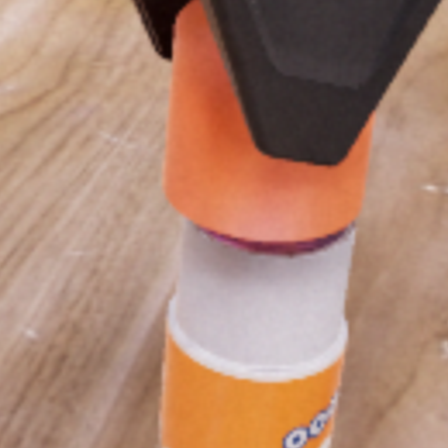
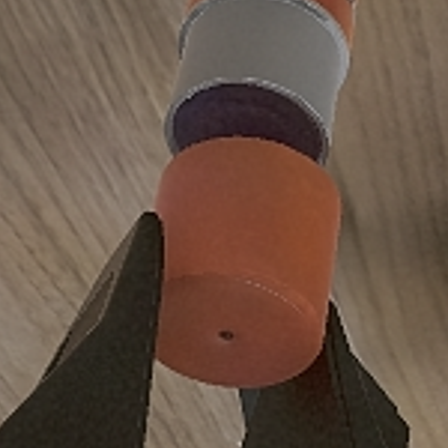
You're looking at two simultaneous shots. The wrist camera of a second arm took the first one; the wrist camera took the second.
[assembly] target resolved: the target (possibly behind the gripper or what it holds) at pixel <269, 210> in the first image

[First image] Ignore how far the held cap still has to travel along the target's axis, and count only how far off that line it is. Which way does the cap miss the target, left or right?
left
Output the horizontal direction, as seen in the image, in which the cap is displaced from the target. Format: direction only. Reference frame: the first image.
left
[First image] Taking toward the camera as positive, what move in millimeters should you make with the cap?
-5.9 mm
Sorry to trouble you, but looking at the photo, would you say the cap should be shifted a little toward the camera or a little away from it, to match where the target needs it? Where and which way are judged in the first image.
away
